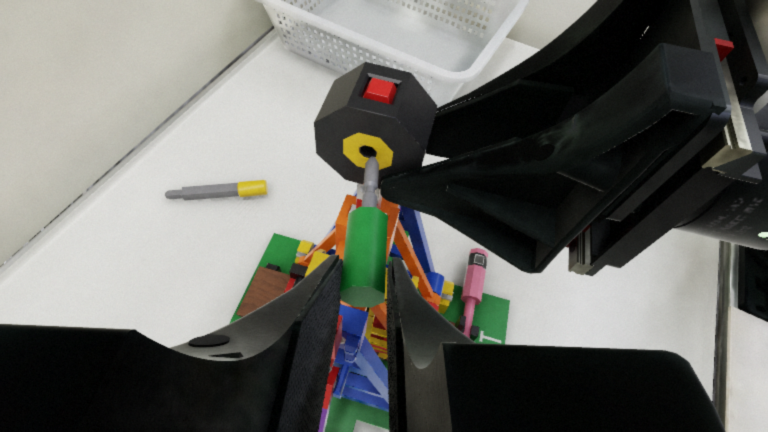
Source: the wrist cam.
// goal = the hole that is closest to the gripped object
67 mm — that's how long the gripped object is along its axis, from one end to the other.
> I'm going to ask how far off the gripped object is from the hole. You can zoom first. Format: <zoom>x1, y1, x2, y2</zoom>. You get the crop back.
<zoom>320, 120, 420, 220</zoom>
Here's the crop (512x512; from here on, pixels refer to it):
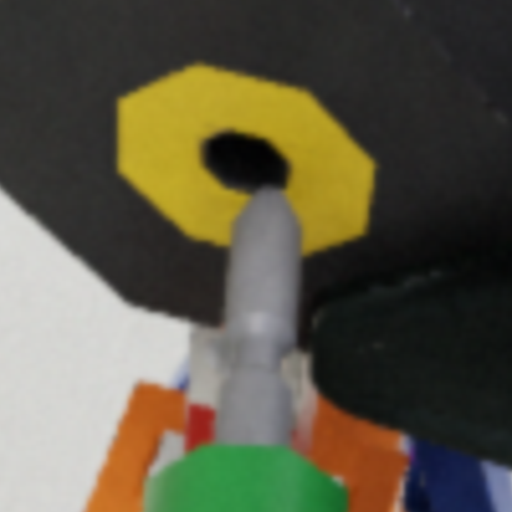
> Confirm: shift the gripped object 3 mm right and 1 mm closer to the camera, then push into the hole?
Not yet. That move goes the wrong way. Tilt the gripped object's rear end 10° left and 8° farther from the camera, pivoting on its leading end. Shift the gripped object 3 mm left and 1 mm closer to the camera. Then guide it straight in.
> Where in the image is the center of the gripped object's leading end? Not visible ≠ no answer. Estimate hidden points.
[269, 197]
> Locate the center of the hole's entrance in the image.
[244, 166]
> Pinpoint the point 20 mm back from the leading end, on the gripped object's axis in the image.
[256, 374]
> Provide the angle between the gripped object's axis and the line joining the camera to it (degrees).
44
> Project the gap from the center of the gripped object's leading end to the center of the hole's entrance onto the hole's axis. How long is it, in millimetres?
1 mm
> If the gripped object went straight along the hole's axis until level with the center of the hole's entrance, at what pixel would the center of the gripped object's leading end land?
[274, 185]
